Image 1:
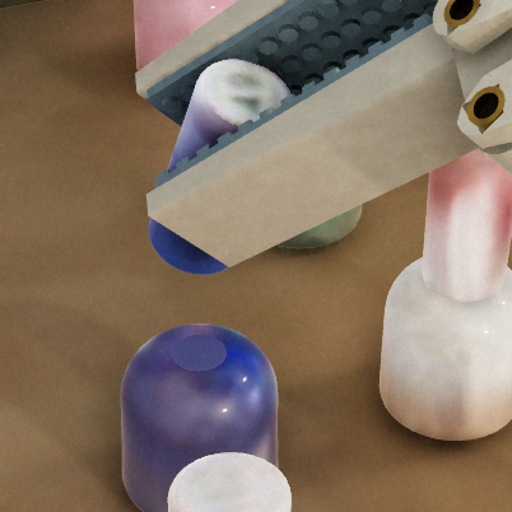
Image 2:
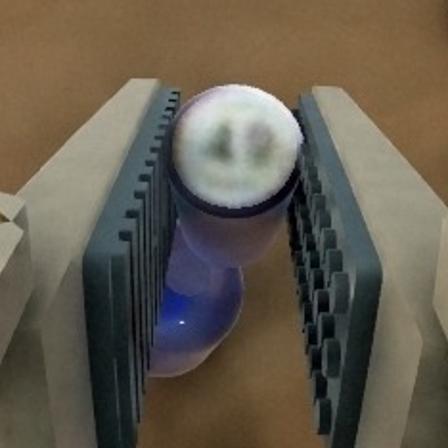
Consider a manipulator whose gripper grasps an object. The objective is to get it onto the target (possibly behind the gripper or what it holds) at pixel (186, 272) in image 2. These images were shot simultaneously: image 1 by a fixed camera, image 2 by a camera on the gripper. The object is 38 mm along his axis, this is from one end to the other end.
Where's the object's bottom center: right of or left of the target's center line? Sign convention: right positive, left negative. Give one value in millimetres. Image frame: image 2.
2
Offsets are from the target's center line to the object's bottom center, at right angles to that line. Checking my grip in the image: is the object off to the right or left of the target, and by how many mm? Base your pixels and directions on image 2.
Right, 2 mm
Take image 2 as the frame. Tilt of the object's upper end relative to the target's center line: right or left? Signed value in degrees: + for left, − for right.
15
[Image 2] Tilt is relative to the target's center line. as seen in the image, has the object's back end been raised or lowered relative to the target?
it's been lowered.
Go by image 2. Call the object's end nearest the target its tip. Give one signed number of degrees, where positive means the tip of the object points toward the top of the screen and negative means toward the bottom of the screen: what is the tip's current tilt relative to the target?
12
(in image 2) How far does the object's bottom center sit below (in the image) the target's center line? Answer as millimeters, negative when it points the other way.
0
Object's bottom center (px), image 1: (194, 238)
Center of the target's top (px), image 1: (199, 352)
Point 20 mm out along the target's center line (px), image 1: (198, 267)
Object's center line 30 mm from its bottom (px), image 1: (237, 126)
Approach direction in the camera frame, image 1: [-0.10, 0.78, 0.62]
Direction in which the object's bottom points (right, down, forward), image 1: [-0.35, 0.59, 0.72]
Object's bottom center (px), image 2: (230, 219)
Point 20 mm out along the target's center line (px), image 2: (212, 232)
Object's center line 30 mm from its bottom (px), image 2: (233, 166)
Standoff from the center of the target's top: 25 mm
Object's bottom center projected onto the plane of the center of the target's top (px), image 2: (195, 271)
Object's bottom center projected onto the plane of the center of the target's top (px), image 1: (196, 346)
